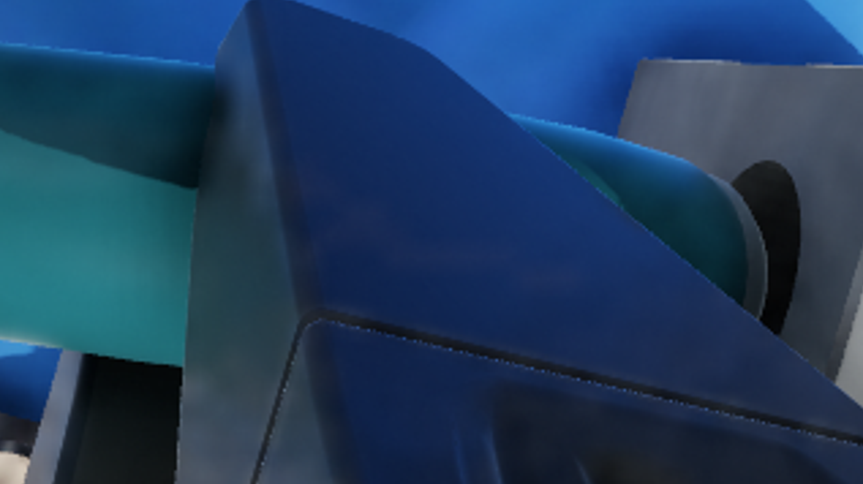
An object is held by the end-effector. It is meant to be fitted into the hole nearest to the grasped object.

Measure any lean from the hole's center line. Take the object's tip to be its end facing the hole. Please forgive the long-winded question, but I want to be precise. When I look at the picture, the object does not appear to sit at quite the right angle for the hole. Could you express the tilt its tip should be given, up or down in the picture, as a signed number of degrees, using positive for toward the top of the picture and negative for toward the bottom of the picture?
-6°
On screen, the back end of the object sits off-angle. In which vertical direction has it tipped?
Down
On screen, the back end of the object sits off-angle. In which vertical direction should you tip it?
Up
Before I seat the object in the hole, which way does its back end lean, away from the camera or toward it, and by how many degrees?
Toward the camera, by 21 degrees.
